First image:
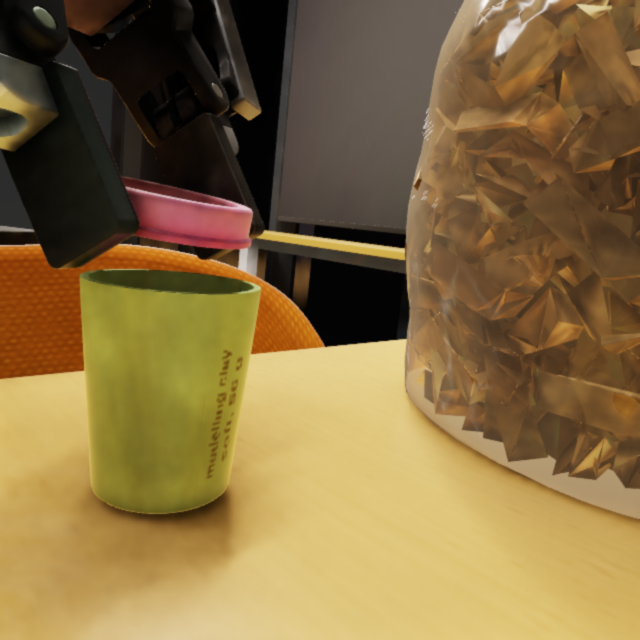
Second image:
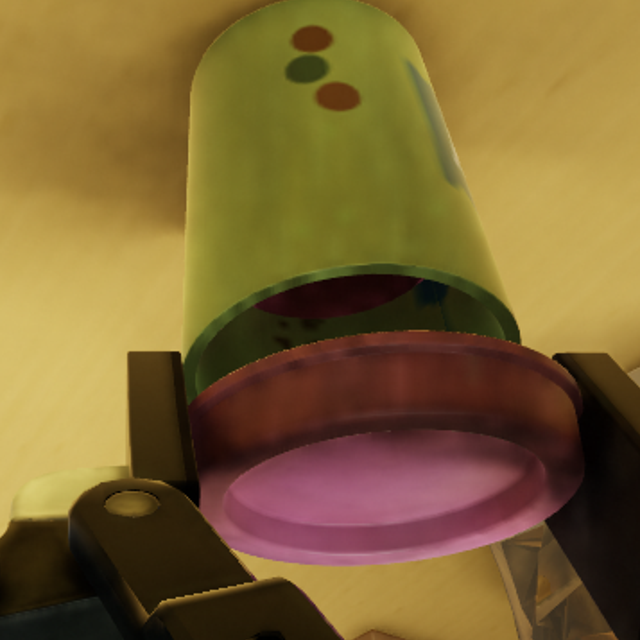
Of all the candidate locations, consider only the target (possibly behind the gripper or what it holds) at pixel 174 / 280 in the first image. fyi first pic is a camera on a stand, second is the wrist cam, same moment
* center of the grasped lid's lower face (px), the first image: (156, 226)
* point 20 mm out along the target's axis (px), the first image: (178, 201)
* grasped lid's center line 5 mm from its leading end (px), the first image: (159, 206)
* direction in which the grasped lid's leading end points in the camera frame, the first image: [-0.22, 0.95, 0.22]
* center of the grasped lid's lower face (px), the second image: (374, 429)
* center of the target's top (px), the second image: (349, 375)
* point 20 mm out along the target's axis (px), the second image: (369, 506)
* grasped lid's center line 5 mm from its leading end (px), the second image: (378, 466)
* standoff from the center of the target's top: 13.1 mm
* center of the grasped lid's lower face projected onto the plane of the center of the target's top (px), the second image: (360, 344)
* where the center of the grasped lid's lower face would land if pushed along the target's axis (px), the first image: (154, 276)

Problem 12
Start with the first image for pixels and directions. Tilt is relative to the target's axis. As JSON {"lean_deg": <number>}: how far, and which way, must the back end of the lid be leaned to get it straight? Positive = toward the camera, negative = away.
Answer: {"lean_deg": -5}

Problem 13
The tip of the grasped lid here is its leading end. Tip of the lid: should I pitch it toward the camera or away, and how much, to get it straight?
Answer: Toward, 5°

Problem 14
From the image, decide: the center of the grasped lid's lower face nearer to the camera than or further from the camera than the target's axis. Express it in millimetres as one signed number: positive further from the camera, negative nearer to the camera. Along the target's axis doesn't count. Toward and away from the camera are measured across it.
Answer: 4.5

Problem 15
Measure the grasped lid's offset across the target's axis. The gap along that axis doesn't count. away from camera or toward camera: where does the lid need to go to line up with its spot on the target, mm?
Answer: toward camera, 4.5 mm

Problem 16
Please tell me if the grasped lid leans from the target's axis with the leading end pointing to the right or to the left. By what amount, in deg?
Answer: left, 6°

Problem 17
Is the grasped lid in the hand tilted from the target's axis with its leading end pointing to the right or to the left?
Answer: left
